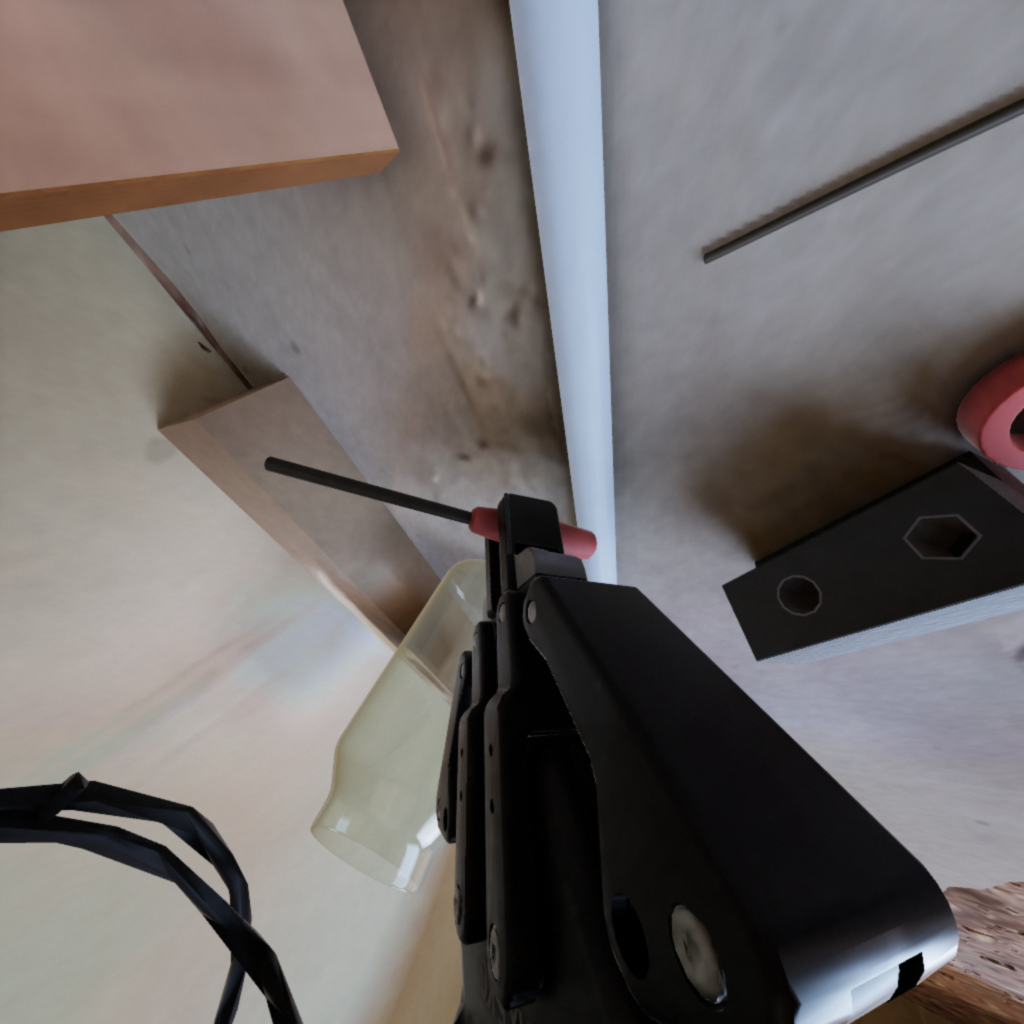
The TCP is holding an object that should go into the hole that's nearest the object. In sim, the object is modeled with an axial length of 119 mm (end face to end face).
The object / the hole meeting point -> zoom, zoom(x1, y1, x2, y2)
zoom(560, 430, 910, 780)
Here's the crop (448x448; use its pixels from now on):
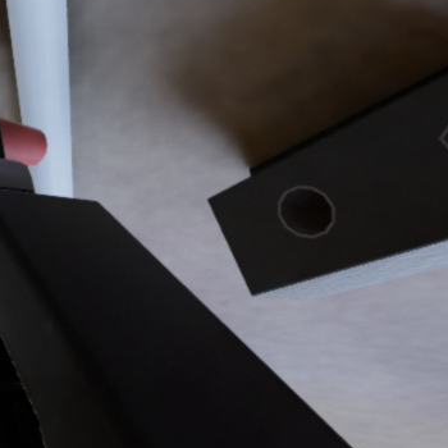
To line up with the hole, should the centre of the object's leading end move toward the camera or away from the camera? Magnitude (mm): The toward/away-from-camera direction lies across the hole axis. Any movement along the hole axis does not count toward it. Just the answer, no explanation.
toward, 5.4 mm
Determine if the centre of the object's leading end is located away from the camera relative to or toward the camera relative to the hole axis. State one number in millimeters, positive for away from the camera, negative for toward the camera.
5.4
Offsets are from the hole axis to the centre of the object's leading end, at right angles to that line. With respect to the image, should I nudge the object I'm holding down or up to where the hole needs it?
down
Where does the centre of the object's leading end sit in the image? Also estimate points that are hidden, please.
(40, 149)
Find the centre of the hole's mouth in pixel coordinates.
(304, 211)
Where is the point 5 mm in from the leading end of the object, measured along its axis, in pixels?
(26, 145)
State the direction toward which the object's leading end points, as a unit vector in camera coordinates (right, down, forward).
[0.93, 0.25, 0.26]
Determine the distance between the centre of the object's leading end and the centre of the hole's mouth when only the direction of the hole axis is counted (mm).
115.1 mm
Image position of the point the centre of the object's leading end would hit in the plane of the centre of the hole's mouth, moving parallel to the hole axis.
(291, 195)
